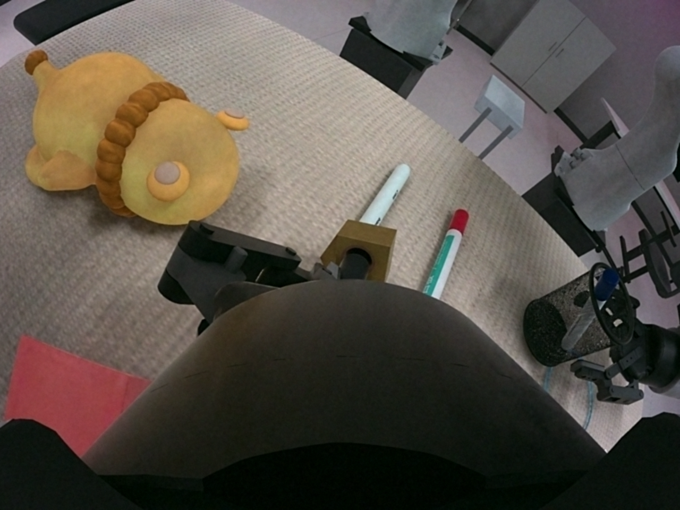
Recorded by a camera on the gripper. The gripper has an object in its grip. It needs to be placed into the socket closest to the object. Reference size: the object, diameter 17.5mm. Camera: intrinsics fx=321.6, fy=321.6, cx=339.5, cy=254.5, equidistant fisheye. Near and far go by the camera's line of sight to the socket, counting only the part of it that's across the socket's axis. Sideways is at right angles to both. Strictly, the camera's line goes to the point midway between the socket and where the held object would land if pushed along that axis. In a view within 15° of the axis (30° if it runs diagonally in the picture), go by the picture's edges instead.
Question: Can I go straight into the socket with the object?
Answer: Not yet. Tilt the object's tail end 3 deg to the left, pivoting on its leading end. Then guide it straight in.
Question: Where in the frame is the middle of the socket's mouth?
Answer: [357, 260]
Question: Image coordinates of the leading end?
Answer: [355, 265]
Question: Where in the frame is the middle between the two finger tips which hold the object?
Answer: [342, 292]
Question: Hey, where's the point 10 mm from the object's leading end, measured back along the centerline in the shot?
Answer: [352, 274]
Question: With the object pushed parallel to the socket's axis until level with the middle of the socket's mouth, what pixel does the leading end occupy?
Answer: [357, 260]
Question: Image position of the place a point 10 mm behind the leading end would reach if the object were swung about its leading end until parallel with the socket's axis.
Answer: [351, 274]
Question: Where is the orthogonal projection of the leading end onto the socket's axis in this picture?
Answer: [355, 264]
